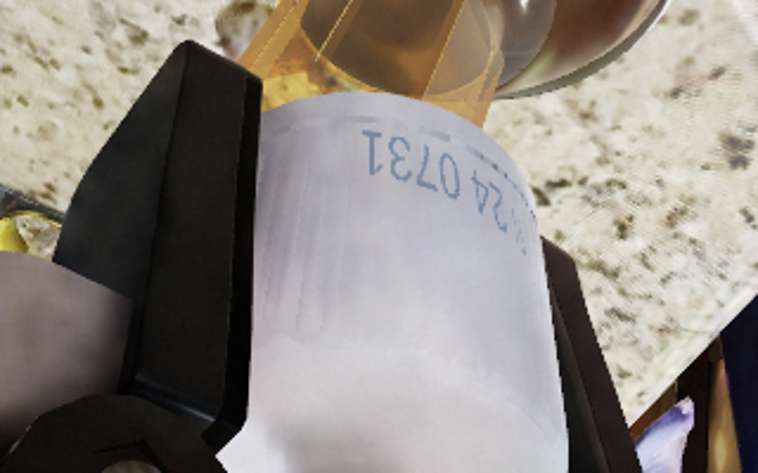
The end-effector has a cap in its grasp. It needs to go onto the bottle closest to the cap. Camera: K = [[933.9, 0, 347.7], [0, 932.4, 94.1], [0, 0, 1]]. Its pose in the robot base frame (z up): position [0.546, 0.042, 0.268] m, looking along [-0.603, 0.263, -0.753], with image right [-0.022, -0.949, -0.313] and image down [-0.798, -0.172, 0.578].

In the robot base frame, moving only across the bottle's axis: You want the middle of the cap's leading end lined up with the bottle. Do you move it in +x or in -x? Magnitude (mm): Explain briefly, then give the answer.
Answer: Move right ≈ -5.4 mm, along [-0.34, -0.94, 0.00]
Move away from the camera ≈ 1.4 mm, along [-0.94, 0.34, 0.00]
x: -5.4 × -0.34 + 1.4 × -0.94 = 0.5 mm
=> +x, 0.5 mm

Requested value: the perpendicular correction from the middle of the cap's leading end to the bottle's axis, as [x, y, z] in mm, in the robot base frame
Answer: [0.5, 5.5, 0.0]

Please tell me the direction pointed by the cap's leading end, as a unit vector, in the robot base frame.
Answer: [0.00, 0.24, -0.97]

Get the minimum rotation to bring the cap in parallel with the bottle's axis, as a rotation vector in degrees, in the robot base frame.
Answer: [-14, 0, 0]

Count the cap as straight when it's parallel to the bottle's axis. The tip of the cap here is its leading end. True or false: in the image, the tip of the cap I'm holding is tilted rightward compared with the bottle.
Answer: False

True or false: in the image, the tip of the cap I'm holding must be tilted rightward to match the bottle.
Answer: True

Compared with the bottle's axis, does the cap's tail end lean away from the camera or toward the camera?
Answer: Toward

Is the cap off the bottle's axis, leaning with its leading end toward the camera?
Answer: No

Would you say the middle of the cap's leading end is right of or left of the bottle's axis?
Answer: Right

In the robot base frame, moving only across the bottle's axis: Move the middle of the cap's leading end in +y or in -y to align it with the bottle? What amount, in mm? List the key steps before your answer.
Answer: Move right ≈ -5.4 mm, along [-0.34, -0.94, 0.00]
Move away from the camera ≈ 1.4 mm, along [-0.94, 0.34, 0.00]
y: -5.4 × -0.94 + 1.4 × 0.34 = 5.6 mm
=> +y, 5.6 mm
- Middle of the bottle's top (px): (327, 166)
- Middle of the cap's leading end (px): (363, 228)
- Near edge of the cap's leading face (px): (424, 100)
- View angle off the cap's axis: 45°
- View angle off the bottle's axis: 46°
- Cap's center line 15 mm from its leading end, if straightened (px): (304, 361)
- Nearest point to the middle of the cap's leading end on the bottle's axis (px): (304, 211)
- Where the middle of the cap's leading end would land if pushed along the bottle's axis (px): (383, 181)
